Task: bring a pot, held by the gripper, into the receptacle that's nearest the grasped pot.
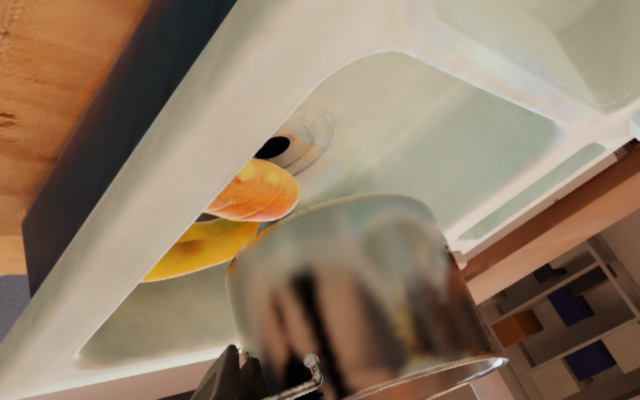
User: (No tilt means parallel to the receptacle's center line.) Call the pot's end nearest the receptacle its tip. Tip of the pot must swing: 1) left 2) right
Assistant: 1
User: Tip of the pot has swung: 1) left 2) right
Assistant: 2
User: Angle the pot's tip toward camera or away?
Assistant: toward
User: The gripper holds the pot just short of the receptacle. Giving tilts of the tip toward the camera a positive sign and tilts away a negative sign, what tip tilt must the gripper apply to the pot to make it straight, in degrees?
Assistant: +3°
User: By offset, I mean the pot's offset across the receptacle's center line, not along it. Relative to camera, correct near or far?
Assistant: Far
